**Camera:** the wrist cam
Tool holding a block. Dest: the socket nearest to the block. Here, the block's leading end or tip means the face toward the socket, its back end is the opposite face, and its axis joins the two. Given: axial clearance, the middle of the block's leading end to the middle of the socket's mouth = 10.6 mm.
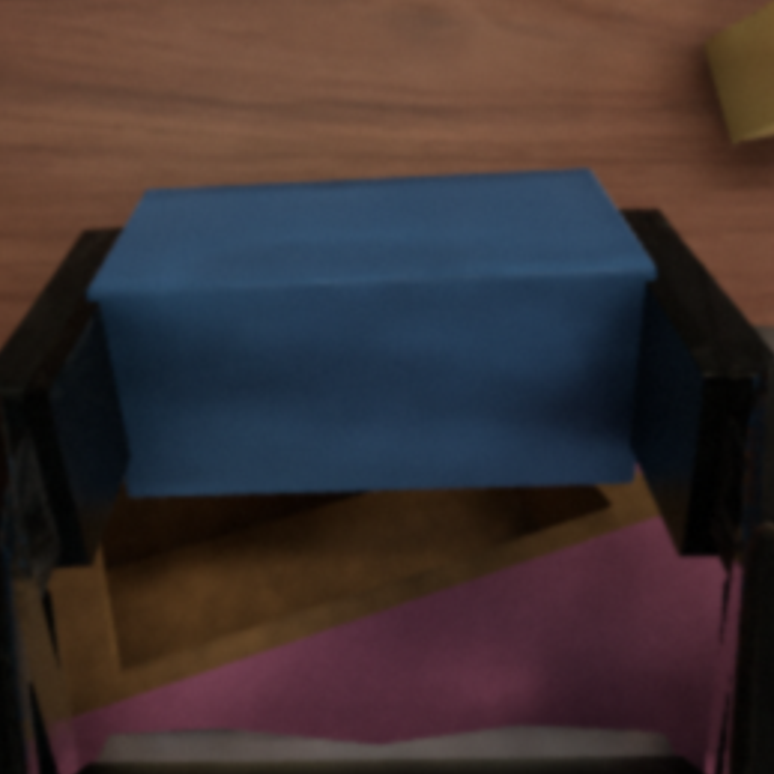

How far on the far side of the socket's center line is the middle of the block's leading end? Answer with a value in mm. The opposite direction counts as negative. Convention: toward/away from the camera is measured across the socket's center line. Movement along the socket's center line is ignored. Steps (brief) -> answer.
Leading end at [375, 417], socket at [338, 493]
Gap along the axis ≈ 10.6 mm
Pushed straight in, it lands at [378, 480]
Its miss has a component of 10.2 px away from the camera
Scale that way ≈ 5.06 px/mm
Offset = 10.2 / 5.06 = 2.0 mm
Answer: 2.0

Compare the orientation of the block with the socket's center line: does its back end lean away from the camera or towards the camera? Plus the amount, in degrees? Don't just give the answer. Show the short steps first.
Leading end at [375, 417]
20 mm back along its center line: [369, 284]
If it were straight, that would be at [370, 284]
The difference has a component of 0.2 px towards the camera
At about 3.91 px/mm, that's 0.2 / 3.91 = 0.1 mm
Its back end leans asin(0.1 / 20) = 0° that way
Answer: 0°

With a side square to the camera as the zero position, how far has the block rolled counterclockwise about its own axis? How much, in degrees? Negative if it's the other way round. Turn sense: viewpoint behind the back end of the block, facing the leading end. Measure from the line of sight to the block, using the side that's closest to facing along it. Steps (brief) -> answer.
Across its leading end, its midline runs from [152, 424] to [604, 410]
Square to the camera, that would run from [151, 426] to [603, 408]
So it's rolled about 1° clockwise
Answer: -1

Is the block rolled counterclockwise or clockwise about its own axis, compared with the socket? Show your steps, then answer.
Across its leading end, its midline runs from [152, 424] to [604, 410]
Matched to the socket, that would run from [149, 481] to [569, 363]
So it's rolled about 22° clockwise
Answer: Clockwise

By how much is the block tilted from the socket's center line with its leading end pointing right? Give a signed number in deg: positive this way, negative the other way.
0

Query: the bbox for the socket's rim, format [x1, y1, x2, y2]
[84, 373, 615, 673]

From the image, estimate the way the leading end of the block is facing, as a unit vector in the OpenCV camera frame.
[0.06, 0.90, 0.42]
